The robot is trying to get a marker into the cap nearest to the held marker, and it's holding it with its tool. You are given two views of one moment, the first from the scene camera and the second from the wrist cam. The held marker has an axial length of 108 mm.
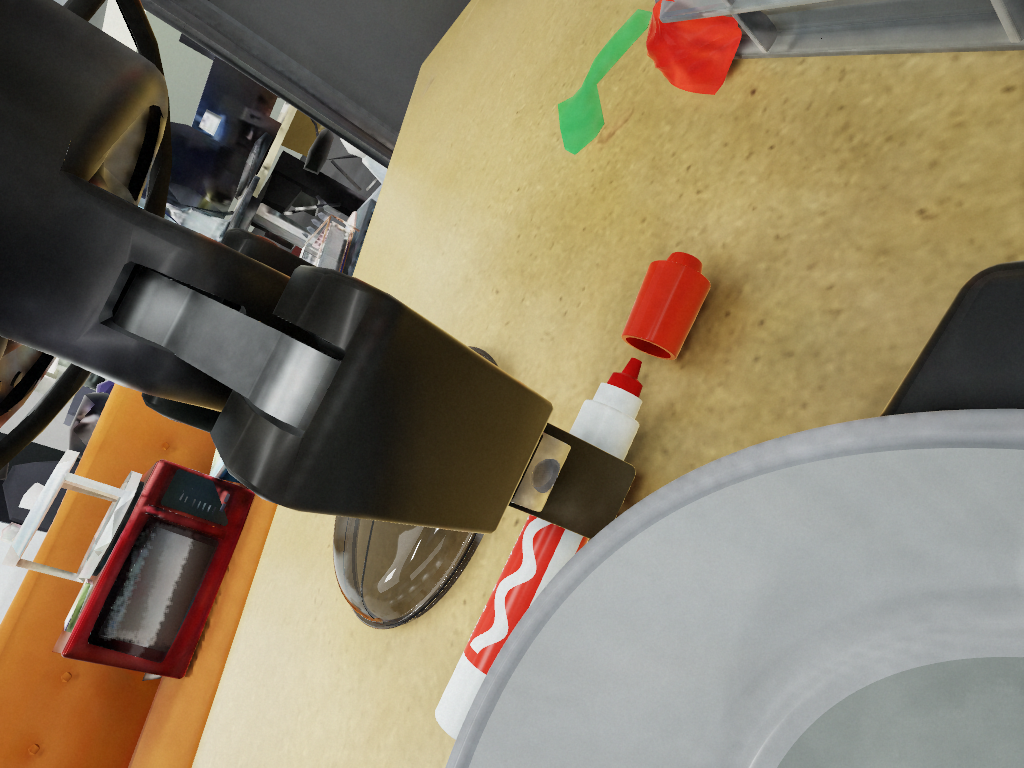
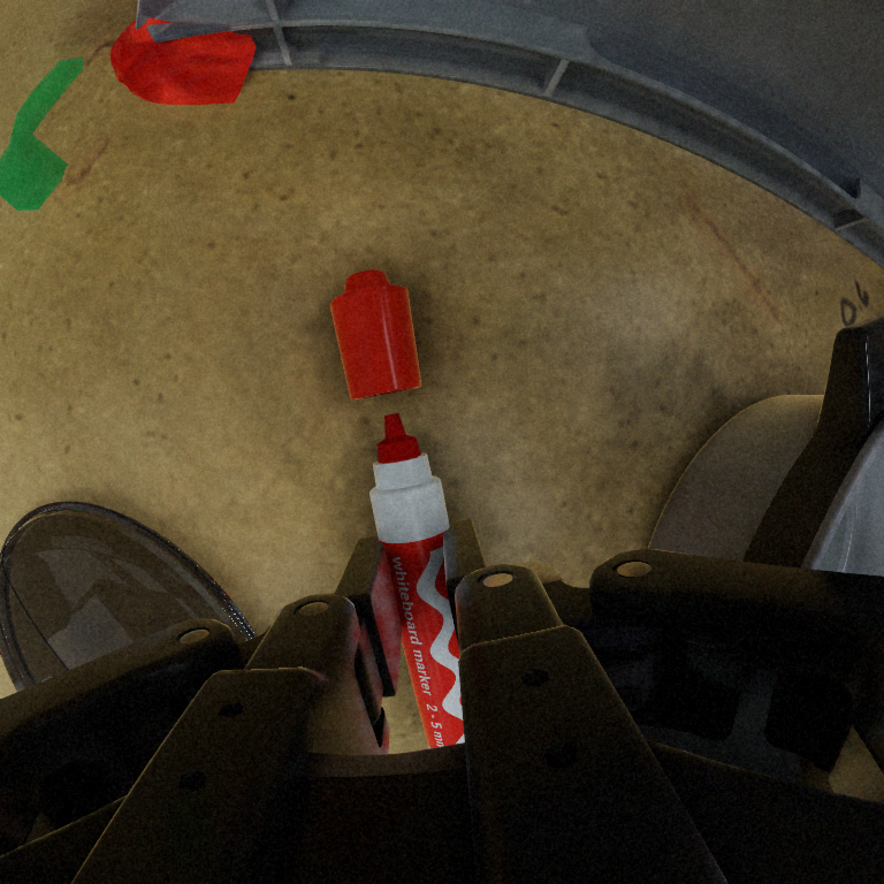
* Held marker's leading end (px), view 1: [636, 360]
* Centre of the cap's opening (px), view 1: [648, 347]
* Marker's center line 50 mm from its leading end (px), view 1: [559, 525]
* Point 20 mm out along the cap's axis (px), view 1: [619, 412]
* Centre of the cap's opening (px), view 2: [386, 393]
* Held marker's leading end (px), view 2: [391, 414]
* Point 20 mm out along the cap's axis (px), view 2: [403, 479]
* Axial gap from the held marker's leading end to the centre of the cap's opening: 0.48 cm
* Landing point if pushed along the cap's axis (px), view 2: [387, 392]
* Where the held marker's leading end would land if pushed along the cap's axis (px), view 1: [643, 344]
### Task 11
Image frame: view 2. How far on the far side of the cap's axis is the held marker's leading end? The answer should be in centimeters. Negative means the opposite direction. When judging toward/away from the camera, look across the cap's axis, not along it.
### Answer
-0.23
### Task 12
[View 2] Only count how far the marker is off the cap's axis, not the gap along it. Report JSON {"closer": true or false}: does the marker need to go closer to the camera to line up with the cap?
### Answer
{"closer": false}
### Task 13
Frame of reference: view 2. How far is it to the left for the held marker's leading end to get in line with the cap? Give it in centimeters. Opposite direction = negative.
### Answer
0.03
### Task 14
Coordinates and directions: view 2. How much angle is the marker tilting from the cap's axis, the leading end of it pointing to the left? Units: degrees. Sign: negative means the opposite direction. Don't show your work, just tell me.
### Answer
-1
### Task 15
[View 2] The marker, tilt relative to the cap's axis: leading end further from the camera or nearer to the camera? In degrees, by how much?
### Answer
Further, 1 deg
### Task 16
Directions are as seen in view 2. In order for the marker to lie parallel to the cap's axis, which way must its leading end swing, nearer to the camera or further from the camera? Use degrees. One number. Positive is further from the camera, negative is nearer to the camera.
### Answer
-1
